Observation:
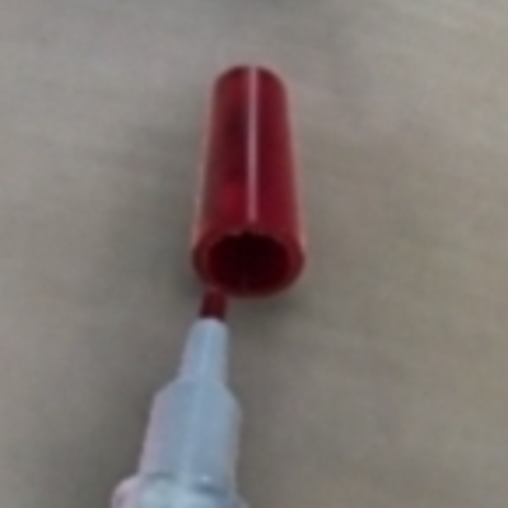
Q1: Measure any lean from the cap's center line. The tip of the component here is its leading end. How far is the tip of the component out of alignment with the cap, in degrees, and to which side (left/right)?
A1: 5 degrees, right

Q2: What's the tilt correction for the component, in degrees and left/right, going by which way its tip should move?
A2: 5° left

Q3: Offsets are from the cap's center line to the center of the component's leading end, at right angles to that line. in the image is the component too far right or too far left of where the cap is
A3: too far left

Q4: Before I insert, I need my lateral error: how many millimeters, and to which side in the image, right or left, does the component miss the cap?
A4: 4.4 mm, left
